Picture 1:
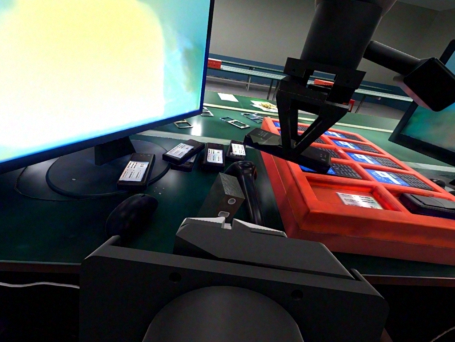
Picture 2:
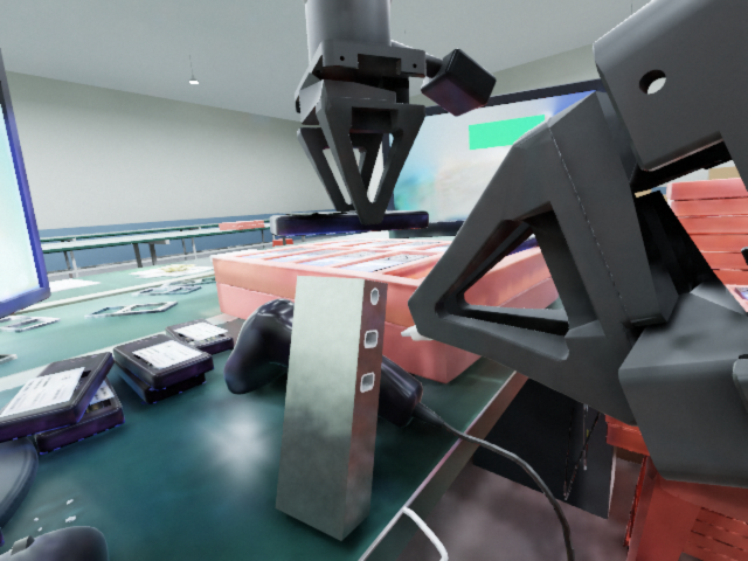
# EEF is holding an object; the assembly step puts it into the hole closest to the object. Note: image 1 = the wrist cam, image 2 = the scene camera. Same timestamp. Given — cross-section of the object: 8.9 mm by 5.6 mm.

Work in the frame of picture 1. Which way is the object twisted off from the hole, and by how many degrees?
Counterclockwise, 22°

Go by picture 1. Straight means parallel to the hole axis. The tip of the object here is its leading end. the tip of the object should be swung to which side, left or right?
left

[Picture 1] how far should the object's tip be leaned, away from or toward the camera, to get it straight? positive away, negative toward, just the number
-18°

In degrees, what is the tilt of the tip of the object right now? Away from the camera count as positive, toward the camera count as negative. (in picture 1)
+18°

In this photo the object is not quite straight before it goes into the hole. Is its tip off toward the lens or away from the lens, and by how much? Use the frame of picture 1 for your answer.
Away from the lens, 18°

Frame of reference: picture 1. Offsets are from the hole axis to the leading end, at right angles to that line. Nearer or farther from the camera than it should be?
nearer

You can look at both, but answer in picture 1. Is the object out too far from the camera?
No

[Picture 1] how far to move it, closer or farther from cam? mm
farther, 6 mm
